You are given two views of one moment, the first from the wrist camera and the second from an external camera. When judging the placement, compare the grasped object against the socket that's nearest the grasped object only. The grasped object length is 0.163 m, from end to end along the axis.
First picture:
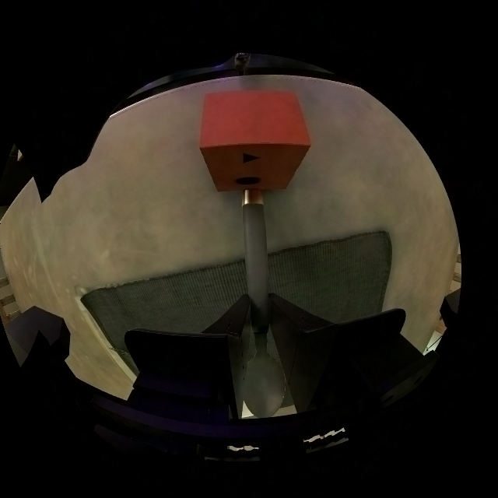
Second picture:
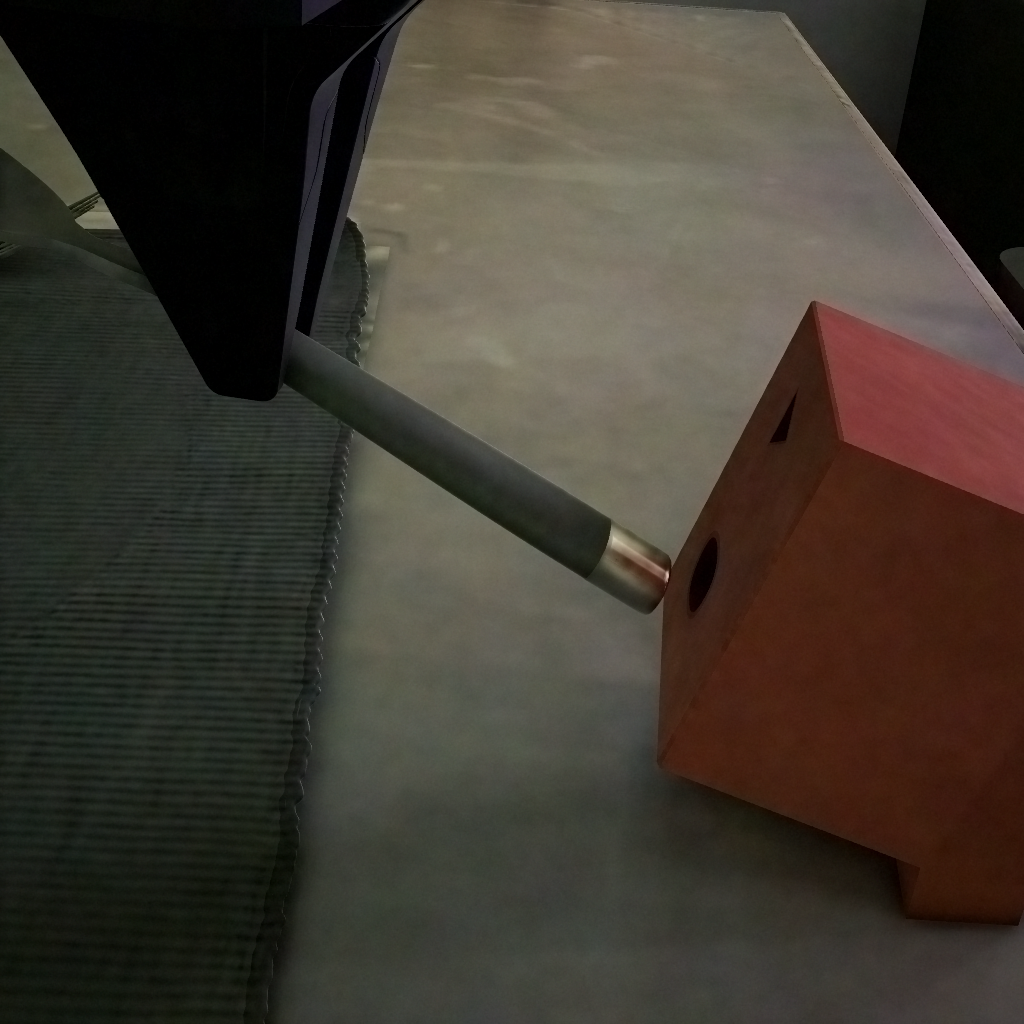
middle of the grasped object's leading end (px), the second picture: [658, 586]
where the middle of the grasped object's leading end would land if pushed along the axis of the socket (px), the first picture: [251, 183]

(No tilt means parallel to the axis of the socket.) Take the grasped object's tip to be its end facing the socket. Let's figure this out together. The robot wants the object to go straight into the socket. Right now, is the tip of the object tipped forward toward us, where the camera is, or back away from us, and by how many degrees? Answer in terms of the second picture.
Back away from us, 4 degrees.

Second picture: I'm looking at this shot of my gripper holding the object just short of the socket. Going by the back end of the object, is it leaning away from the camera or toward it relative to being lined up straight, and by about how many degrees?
Toward the camera, 4°
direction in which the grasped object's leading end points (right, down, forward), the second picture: [0.86, 0.49, 0.14]
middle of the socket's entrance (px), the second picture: [703, 574]

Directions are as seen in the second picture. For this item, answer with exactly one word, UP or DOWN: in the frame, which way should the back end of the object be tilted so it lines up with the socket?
DOWN
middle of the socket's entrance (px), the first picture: [248, 180]
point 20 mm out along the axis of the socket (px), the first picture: [249, 207]
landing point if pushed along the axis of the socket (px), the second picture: [693, 599]
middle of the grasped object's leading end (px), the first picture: [251, 191]
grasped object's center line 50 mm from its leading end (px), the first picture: [256, 260]
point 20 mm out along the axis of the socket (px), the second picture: [594, 531]
